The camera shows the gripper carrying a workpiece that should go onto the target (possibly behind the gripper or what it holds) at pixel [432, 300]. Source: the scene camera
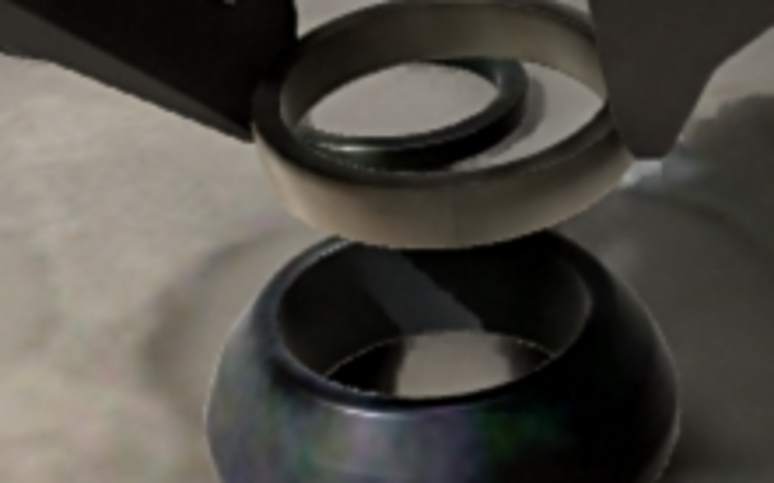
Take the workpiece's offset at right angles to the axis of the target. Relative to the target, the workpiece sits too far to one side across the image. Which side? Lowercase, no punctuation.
right
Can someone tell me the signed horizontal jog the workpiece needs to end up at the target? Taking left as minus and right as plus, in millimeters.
-3.0 mm
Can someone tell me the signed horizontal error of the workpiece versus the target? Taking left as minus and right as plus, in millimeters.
+3.0 mm
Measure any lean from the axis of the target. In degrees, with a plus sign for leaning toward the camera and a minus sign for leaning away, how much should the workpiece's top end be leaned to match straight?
-4°
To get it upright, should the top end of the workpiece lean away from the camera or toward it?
away
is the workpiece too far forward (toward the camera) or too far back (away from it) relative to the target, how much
too far back, 2.9 mm
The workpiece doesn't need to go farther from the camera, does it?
No, it doesn't.
